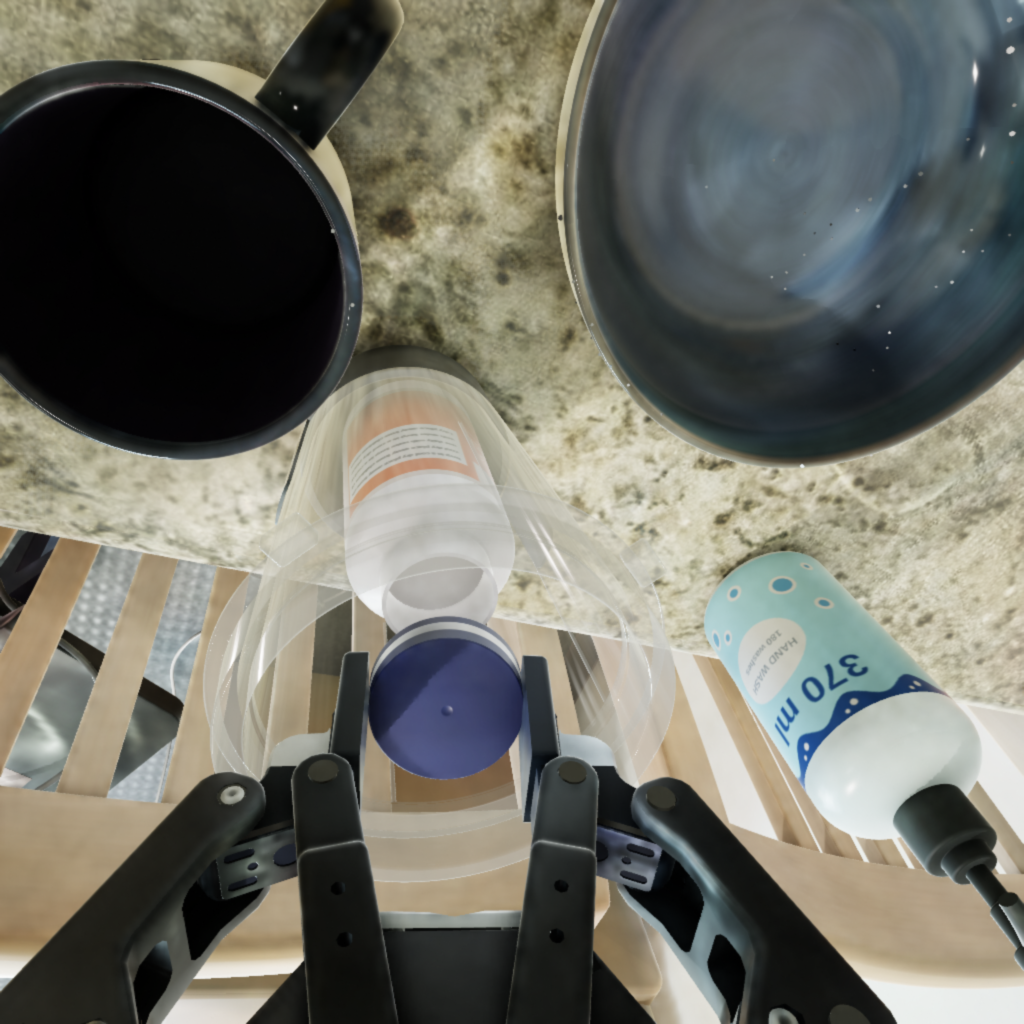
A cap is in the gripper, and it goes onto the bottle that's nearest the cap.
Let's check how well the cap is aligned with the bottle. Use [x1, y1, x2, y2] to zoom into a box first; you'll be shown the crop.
[300, 500, 600, 800]
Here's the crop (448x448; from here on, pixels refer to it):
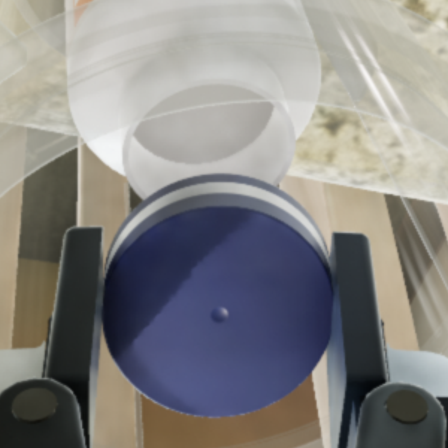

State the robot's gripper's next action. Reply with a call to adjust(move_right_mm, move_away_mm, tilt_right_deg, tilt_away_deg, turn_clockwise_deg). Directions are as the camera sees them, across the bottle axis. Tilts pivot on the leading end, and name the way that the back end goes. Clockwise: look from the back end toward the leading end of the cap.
adjust(2.8, -16.7, 4, 18, 0)

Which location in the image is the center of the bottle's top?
(210, 151)

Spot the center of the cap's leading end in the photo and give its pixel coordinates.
(218, 278)

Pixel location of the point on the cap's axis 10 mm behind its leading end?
(219, 305)

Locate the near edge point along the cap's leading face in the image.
(201, 173)

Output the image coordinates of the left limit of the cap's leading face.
(106, 298)

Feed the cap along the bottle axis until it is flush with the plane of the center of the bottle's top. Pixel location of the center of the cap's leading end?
(208, 223)

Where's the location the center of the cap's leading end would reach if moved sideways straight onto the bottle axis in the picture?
(220, 204)
